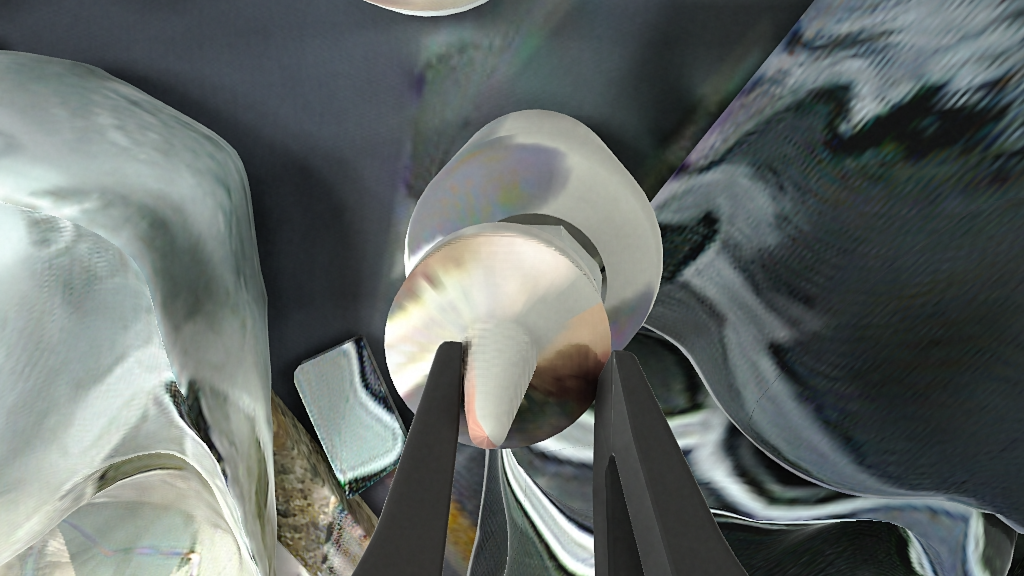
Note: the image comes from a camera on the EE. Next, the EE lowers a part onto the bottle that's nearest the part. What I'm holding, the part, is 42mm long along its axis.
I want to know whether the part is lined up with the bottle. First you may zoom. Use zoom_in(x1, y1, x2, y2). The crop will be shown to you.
zoom_in(310, 60, 790, 540)
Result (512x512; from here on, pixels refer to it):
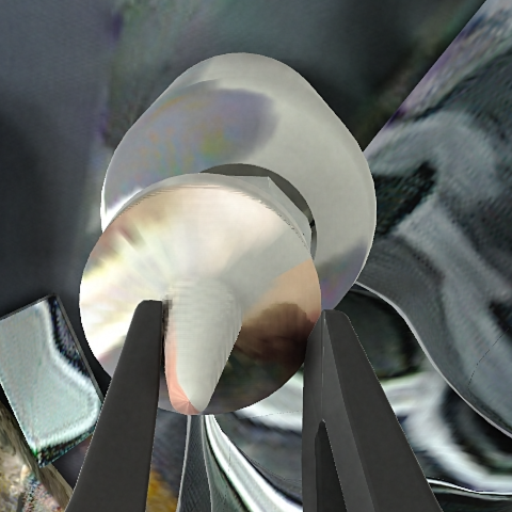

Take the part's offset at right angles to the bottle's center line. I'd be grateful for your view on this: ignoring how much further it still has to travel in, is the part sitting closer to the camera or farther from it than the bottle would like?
closer

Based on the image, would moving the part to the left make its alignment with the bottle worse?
Yes

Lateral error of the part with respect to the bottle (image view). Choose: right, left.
Left

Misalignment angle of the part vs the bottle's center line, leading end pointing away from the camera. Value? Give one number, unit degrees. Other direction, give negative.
1

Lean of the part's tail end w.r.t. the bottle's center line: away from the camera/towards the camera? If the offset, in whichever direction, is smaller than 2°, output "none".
none

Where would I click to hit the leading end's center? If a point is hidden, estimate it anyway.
[203, 279]

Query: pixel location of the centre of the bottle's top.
[236, 258]

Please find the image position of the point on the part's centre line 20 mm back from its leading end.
[197, 326]

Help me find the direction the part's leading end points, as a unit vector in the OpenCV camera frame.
[0.02, -0.29, 0.96]

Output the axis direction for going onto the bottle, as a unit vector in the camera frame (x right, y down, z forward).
[0.03, -0.31, 0.95]

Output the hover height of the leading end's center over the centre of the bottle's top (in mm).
23.4 mm

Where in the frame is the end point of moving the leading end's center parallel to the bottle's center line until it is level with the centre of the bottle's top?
[208, 237]

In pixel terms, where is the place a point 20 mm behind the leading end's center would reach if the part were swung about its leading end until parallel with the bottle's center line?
[196, 329]

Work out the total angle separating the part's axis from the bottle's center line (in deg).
1°
